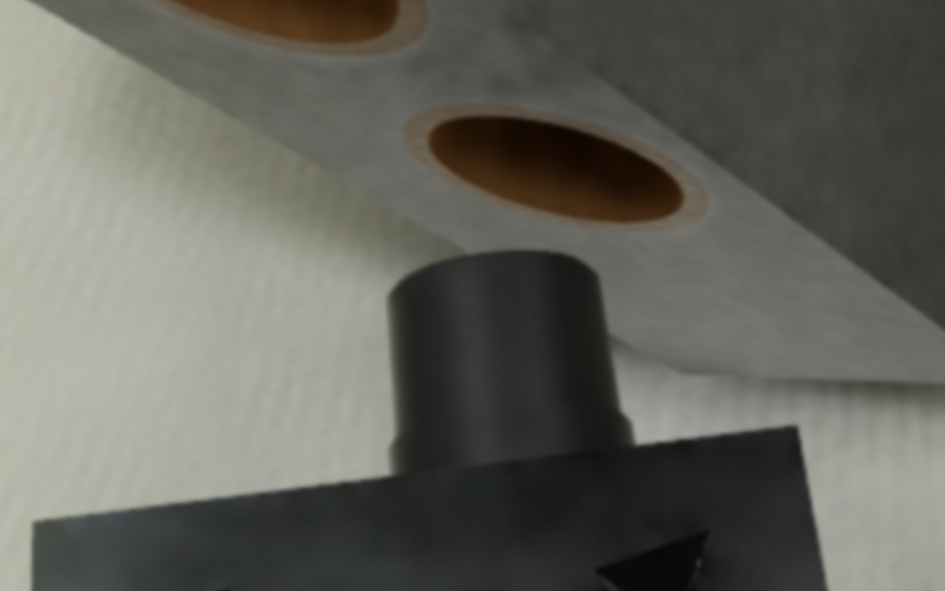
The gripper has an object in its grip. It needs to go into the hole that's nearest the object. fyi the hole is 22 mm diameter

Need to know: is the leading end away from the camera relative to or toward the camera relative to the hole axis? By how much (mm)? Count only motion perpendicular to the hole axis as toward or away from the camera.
4 mm toward
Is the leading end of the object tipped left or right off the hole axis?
left
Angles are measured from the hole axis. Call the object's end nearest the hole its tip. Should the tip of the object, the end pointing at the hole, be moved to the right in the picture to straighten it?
Yes
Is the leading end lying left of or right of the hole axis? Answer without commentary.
left
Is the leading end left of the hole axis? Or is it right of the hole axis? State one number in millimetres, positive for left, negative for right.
3
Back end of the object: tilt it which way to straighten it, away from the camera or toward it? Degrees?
Away from the camera, 2°
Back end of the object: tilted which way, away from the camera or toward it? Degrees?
Toward the camera, 2°
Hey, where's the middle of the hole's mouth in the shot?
[555, 172]
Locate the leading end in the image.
[490, 281]
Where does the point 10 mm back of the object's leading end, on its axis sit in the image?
[505, 402]
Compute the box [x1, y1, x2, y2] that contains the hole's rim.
[427, 116, 683, 222]
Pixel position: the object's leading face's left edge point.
[382, 291]
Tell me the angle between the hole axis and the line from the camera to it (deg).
71
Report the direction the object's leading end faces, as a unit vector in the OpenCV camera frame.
[-0.12, -0.96, 0.25]
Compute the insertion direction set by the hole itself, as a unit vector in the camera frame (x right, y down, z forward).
[0.24, -0.94, 0.24]
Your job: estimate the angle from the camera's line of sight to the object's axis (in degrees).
73
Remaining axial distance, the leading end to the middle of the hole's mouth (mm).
12 mm
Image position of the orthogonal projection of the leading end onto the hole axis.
[522, 303]
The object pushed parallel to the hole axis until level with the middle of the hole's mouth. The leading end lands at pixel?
[525, 147]
